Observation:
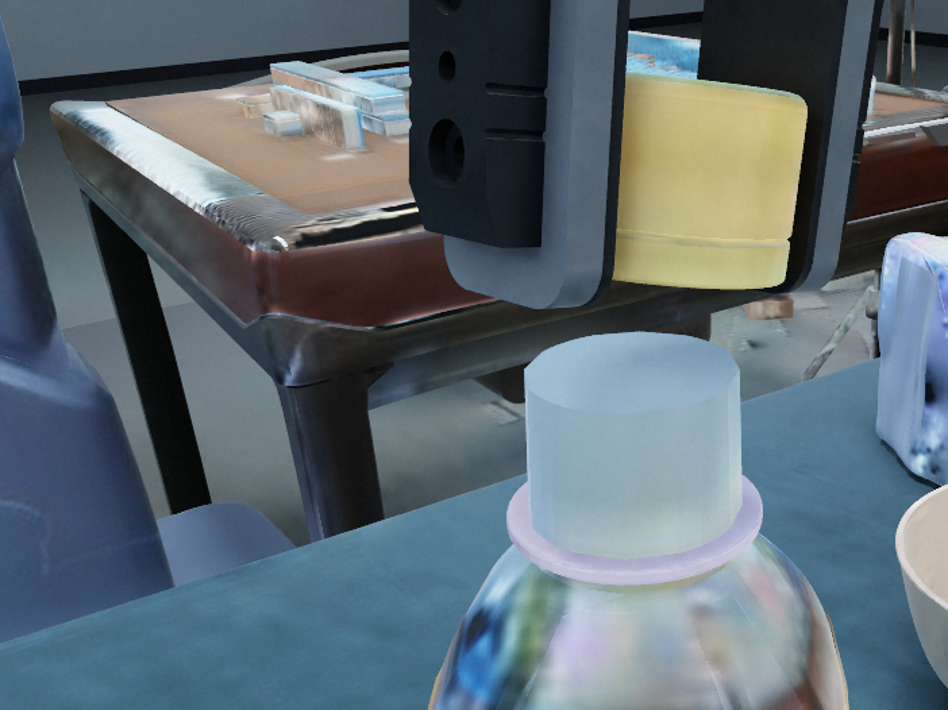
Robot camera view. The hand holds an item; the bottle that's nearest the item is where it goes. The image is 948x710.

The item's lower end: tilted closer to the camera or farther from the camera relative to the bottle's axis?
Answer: Closer

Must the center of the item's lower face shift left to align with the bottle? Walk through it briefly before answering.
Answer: Lower end at (652, 266), bottle at (631, 369)
Gap along the axis ≈ 12.5 mm
Pushed straight on, it lands at (655, 363)
Its miss has a component of 24.8 px right
Scale that way ≈ 7.97 px/mm
Offset = 24.8 / 7.97 = 3.1 mm
=> Yes

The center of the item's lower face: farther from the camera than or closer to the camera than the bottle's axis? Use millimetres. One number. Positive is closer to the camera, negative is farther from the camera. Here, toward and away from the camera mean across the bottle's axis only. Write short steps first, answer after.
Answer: Lower end at (652, 266), bottle at (631, 369)
Gap along the axis ≈ 12.5 mm
Pushed straight on, it lands at (655, 363)
Its miss has a component of 5.0 px farther from the camera
Scale that way ≈ 2.98 px/mm
Offset = 5.0 / 2.98 = 1.7 mm
=> -1.7

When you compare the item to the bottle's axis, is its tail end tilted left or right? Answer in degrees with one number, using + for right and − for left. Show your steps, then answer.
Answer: Lower end at (652, 266)
20 mm back along its center line: (669, 90)
If it were straight, that would be at (647, 91)
The difference has a component of 23.0 px right
At about 8.8 px/mm, that's 23.0 / 8.8 = 2.6 mm
Its tail end leans asin(2.6 / 20) = 7° that way, so its lower end points left
=> 7

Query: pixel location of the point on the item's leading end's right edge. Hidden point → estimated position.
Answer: (783, 279)

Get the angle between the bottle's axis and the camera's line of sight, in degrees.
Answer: 68°
